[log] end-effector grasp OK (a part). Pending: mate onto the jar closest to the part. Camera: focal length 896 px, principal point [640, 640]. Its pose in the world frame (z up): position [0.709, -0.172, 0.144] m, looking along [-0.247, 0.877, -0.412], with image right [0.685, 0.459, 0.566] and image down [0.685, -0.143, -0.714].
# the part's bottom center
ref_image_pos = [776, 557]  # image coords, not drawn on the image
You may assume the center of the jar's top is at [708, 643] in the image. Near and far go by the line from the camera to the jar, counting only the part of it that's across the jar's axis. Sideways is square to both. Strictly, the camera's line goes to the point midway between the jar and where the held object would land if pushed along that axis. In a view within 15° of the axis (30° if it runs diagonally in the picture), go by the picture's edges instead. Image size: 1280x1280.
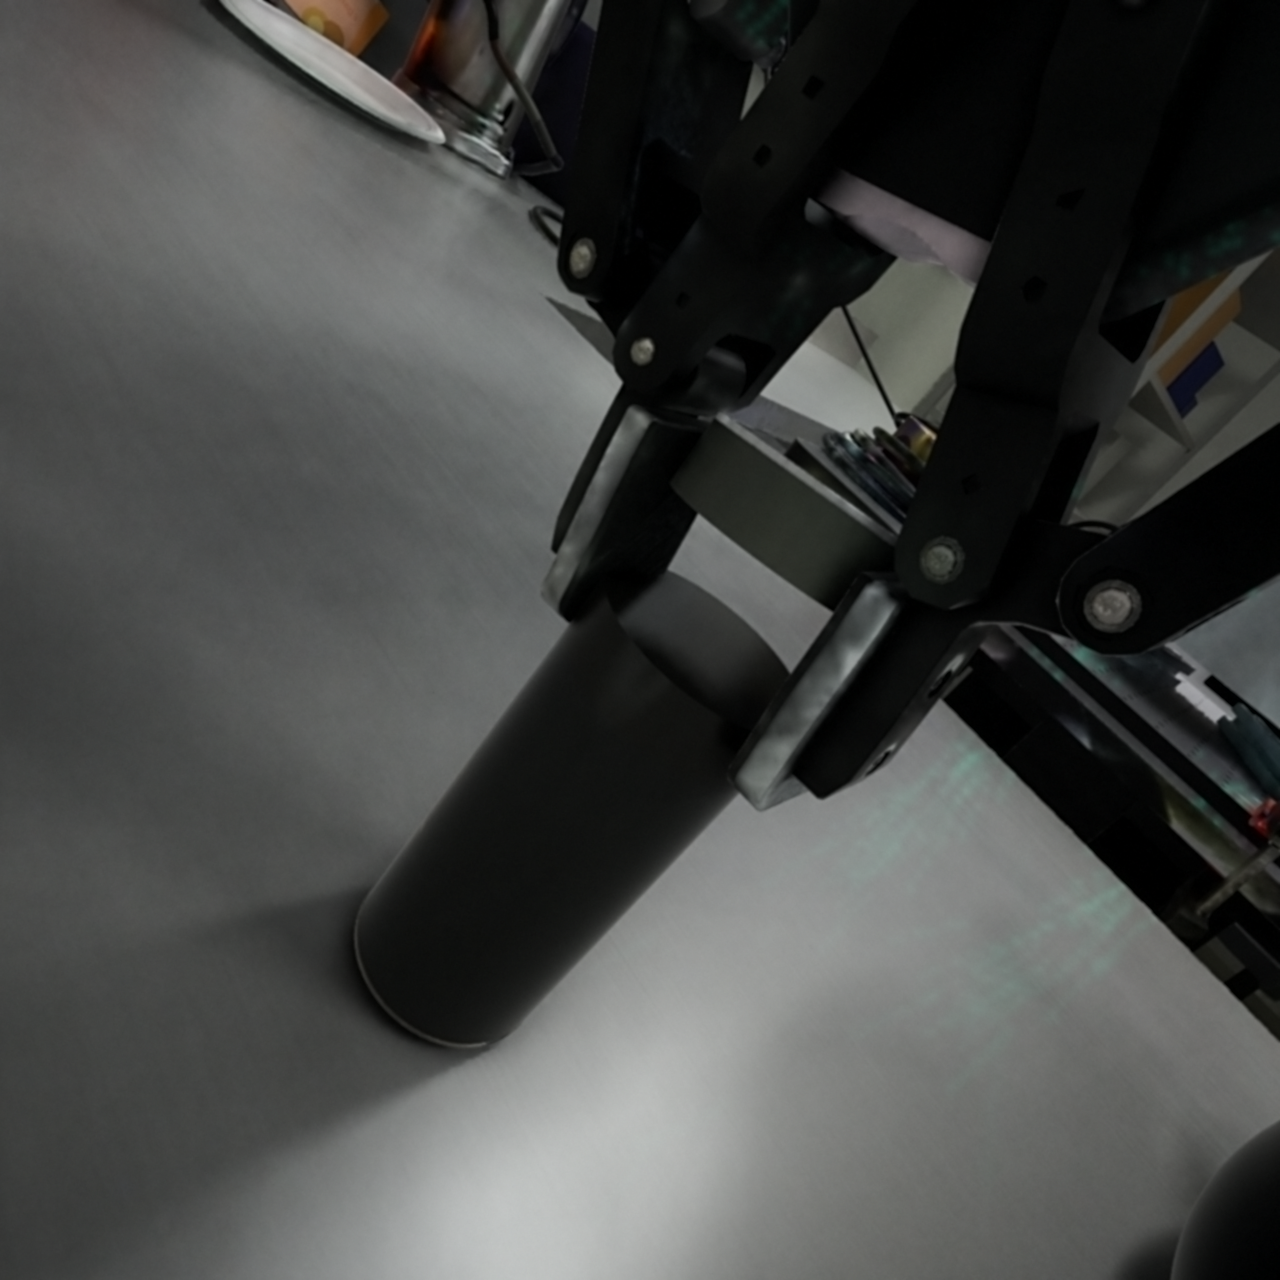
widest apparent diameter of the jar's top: 250 px
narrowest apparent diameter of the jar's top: 93 px
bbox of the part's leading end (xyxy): [669, 481, 883, 638]
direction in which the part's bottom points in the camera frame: [-0.57, 0.79, 0.25]
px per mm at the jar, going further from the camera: 2.3
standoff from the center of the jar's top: 17.9 mm
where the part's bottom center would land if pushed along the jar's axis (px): [707, 640]
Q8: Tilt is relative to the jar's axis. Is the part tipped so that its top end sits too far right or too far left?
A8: left
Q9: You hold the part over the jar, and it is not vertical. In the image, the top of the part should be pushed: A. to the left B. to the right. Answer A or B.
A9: B
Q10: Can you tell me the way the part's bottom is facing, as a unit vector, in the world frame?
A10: [0.09, -0.16, -0.98]
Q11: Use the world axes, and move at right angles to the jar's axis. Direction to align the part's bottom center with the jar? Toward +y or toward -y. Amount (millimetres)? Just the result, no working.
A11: -y, 0.4 mm
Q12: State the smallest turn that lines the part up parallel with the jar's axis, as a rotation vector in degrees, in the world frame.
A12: [9, 5, 0]
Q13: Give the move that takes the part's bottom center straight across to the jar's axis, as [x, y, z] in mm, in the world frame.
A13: [0.5, -0.4, 0.0]
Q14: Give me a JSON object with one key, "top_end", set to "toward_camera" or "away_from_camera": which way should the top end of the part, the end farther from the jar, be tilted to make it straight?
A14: {"top_end": "toward_camera"}
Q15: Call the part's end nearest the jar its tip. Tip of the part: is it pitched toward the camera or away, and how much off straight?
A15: Toward, 10°
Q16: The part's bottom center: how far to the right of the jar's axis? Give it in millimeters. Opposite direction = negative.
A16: -0.4
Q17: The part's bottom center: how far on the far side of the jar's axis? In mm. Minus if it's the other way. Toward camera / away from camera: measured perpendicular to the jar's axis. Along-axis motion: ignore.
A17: 0.5
